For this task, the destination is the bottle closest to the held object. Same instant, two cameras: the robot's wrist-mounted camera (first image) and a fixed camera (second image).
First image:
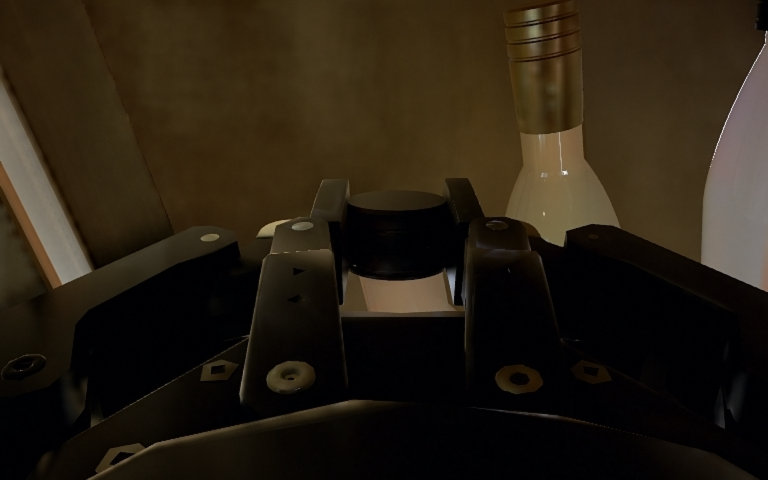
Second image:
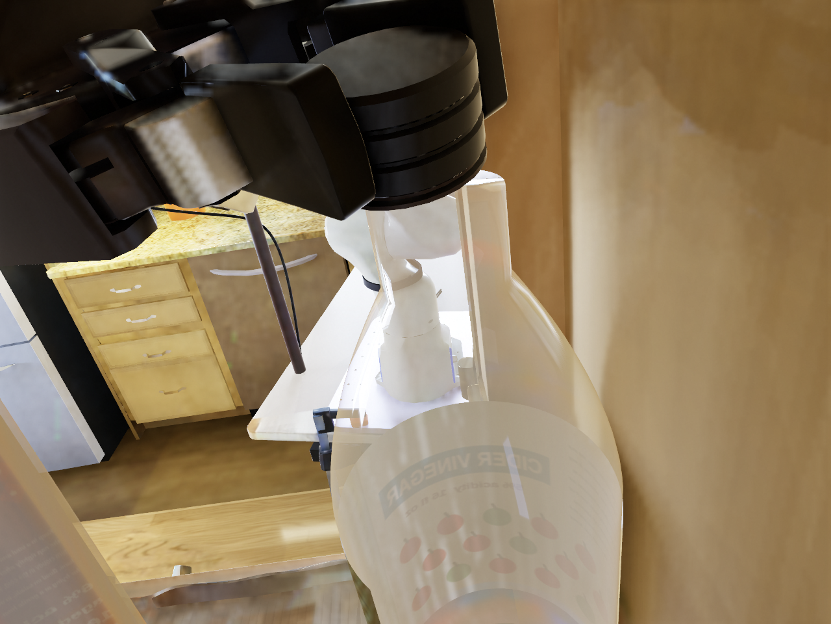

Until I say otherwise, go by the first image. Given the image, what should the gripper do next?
Swing the held object's upper end 12° left and 7° to the near side, pivoting on its lower end. Shift the held object 1 mm right and 7 mm to the far side. Then slide it straight on.
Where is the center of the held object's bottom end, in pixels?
(396, 263)
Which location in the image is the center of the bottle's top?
(399, 265)
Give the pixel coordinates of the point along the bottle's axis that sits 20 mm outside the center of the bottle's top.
(385, 205)
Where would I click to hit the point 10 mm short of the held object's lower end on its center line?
(396, 230)
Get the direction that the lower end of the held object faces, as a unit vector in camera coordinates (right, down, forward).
[0.01, 0.96, 0.27]
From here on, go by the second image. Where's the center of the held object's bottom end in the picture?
(404, 163)
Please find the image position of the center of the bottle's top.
(433, 191)
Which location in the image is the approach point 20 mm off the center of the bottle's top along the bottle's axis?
(417, 70)
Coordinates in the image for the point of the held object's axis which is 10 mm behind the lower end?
(393, 111)
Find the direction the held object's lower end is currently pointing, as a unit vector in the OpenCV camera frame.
[0.18, 0.71, 0.68]
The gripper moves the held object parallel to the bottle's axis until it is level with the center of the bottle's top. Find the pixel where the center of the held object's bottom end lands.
(408, 186)
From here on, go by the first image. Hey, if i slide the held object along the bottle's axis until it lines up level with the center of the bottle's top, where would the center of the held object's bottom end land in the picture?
(399, 276)
